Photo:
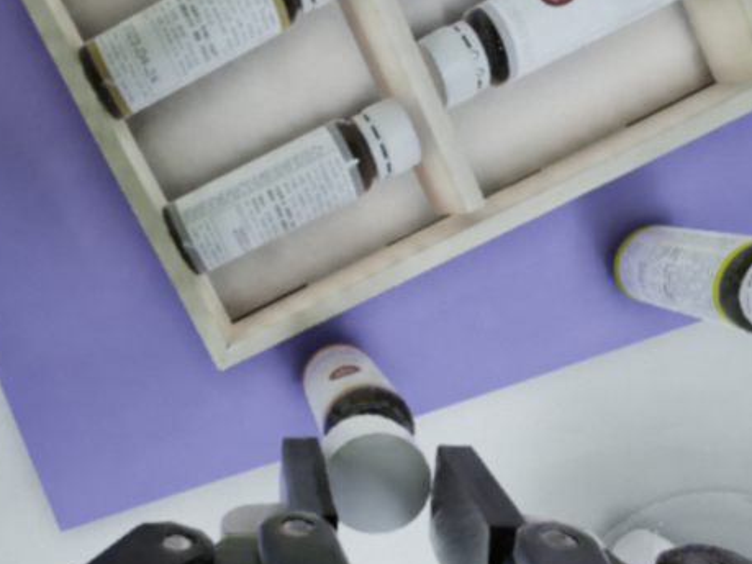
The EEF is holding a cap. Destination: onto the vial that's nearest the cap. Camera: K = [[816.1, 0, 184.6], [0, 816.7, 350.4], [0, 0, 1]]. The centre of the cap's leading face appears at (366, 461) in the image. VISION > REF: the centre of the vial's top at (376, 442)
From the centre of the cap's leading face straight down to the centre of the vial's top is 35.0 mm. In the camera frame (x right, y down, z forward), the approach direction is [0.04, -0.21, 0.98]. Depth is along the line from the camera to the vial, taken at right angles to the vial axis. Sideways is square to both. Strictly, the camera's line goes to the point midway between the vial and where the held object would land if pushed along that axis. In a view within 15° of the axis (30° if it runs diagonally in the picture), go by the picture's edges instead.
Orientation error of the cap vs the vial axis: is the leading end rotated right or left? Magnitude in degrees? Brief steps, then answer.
Leading end at (366, 461)
10 mm back along its center line: (374, 478)
If it were straight, that would be at (375, 478)
The difference has a component of 0.8 px left
At about 5.08 px/mm, that's 0.8 / 5.08 = 0.2 mm
Its rear end leans asin(0.2 / 10) = 1° that way, so its leading end points right
So: 1 degree right

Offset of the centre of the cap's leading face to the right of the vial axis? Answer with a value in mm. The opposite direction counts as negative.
-4.1

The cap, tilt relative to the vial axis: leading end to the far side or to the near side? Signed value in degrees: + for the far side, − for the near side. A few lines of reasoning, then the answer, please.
If it were straight, the cap would be seen about 22° from end-on
It's seen about 21° from end-on
Its rear end leans 22 - 21 = 1° to the near side, so its leading end points to the far side
So: 1

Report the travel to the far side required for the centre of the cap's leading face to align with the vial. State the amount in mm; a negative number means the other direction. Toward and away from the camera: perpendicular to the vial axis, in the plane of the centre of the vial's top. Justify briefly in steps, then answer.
Leading end at (366, 461), vial at (376, 442)
Gap along the axis ≈ 35.0 mm
Pushed straight on, it lands at (342, 413)
Its miss has a component of 40.6 px to the near side
Scale that way ≈ 3.78 px/mm
Offset = 40.6 / 3.78 = 10.7 mm
So: 10.7

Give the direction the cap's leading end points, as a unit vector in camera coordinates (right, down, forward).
[0.07, -0.20, 0.98]

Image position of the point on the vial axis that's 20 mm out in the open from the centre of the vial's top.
(392, 469)
